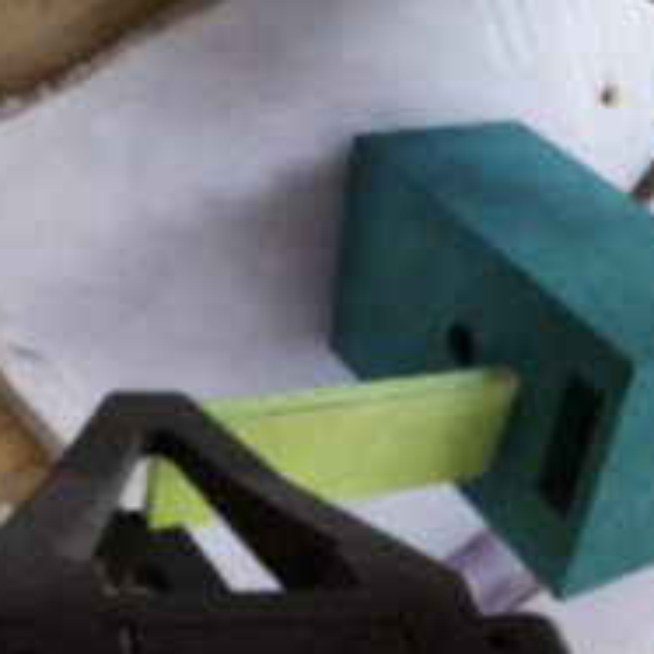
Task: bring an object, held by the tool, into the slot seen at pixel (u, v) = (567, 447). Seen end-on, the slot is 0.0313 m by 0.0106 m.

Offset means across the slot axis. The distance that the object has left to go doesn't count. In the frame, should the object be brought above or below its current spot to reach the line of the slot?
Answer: Below

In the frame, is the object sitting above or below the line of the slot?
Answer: Above

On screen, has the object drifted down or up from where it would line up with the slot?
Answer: Up

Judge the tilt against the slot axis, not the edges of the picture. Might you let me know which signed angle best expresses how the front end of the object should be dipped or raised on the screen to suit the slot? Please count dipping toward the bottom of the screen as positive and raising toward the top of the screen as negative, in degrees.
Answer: -5°

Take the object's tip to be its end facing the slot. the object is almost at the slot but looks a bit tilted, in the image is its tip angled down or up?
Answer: its tip is angled down.

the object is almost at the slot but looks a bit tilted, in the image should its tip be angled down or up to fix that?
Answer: its tip should be angled up.

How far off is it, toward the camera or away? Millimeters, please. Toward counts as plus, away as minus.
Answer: -18.0 mm

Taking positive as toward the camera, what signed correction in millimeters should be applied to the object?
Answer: +18.0 mm

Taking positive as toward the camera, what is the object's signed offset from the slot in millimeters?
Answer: -18.0 mm
